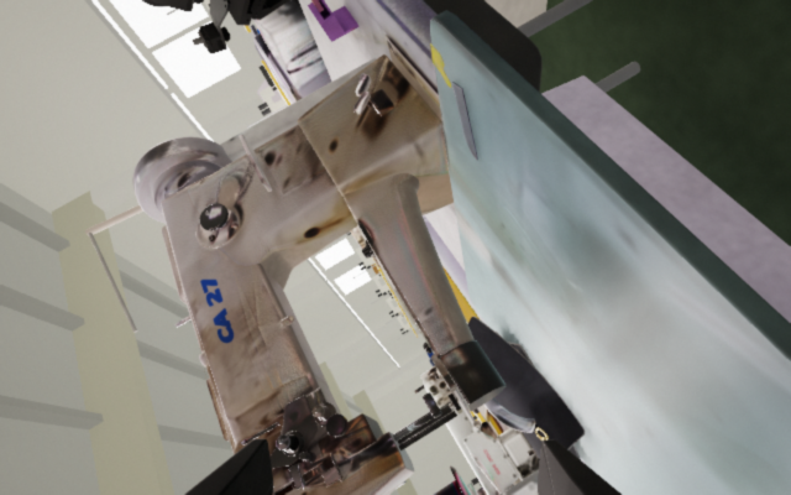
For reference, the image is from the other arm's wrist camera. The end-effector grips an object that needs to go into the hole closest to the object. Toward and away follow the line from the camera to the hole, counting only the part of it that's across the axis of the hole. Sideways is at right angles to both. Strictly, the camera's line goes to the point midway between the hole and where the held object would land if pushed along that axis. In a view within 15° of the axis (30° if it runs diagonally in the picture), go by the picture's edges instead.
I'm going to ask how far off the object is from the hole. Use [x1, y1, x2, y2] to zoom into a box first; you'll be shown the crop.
[260, 0, 390, 130]
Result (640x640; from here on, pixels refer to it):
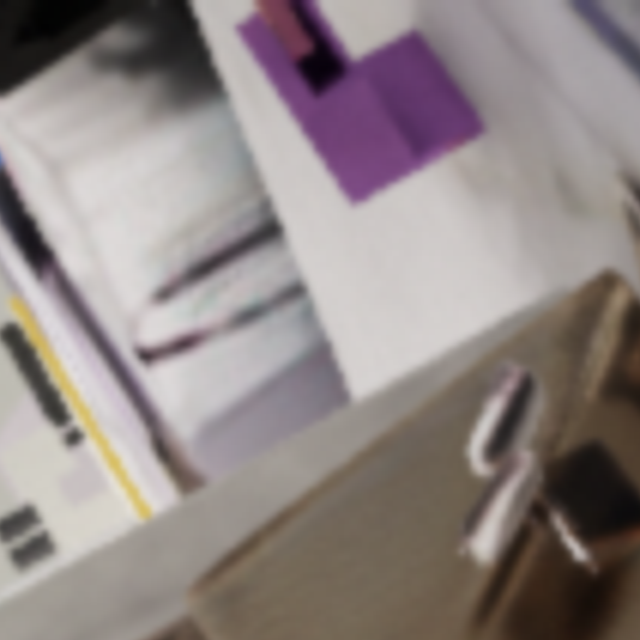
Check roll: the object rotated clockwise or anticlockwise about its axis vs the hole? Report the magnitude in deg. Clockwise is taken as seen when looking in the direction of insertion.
clockwise, 2°
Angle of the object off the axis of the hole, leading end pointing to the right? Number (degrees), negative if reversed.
0
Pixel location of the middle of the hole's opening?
(306, 45)
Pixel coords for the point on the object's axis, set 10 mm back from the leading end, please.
(278, 14)
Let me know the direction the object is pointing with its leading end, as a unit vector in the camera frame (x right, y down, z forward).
[0.29, 0.19, 0.94]
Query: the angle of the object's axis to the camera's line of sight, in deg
46°
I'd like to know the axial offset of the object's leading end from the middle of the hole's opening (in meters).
0.0038 m
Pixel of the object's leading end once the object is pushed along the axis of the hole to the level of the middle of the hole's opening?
(300, 47)
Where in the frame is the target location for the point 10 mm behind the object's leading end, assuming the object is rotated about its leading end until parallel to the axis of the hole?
(279, 14)
